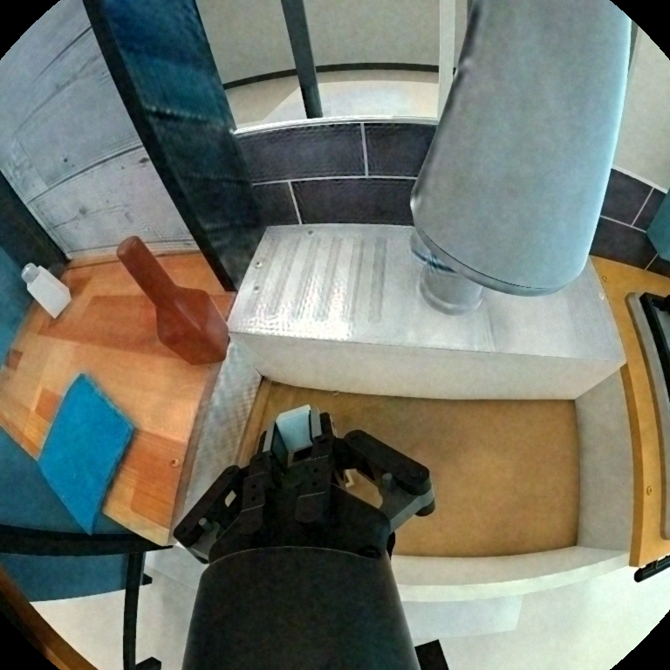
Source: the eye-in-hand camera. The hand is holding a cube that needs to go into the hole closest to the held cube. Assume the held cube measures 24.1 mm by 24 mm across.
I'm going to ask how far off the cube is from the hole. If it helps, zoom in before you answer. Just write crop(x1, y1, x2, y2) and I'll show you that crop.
crop(260, 380, 360, 480)
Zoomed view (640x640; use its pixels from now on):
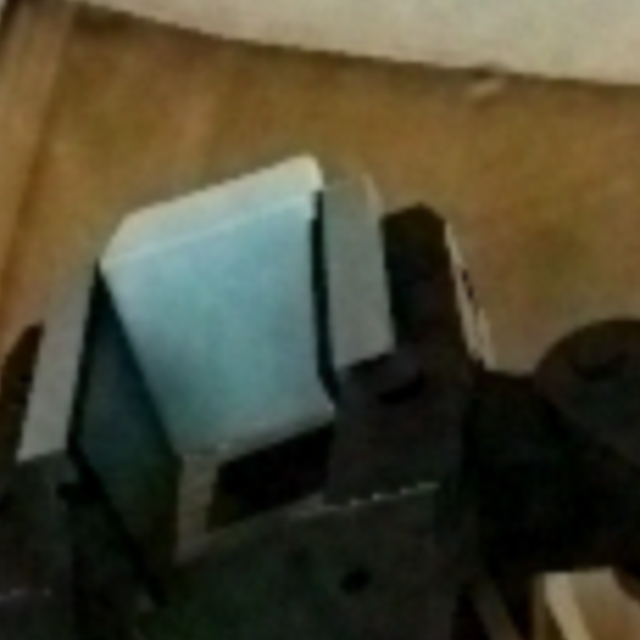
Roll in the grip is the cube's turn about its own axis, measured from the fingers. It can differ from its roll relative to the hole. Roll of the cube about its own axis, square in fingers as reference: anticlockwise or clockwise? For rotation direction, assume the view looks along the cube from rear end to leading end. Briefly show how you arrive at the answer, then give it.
Across its leading end, its midline runs from (184, 431) to (383, 366)
Square in the fingers, that would run from (185, 428) to (382, 368)
So it's rolled about 5° anticlockwise
Final answer: Anticlockwise
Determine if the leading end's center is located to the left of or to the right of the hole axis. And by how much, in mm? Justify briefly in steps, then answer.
Leading end at (283, 399), hole at (316, 458)
Gap along the axis ≈ 8.0 mm
Pushed straight in, it lands at (310, 461)
Its miss has a component of 6.1 px to the left
Scale that way ≈ 8.73 px/mm
Offset = 6.1 / 8.73 = 0.7 mm
Final answer: 0.7 mm left
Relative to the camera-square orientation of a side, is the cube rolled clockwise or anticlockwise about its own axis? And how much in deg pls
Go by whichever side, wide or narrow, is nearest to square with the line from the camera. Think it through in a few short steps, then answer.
Across its leading end, its midline runs from (184, 431) to (383, 366)
Square to the camera, that would run from (184, 435) to (381, 362)
So it's rolled about 8° clockwise
Final answer: 8 degrees clockwise
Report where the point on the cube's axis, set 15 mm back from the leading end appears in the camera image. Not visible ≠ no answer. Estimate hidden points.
(237, 278)
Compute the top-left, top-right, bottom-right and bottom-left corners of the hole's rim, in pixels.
(218, 464), (419, 387), (426, 451), (201, 535)
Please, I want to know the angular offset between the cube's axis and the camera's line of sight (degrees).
75
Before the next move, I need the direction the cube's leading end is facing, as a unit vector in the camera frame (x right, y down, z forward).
[0.33, 0.94, -0.04]
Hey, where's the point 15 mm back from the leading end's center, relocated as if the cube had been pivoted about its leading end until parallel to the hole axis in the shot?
(231, 280)
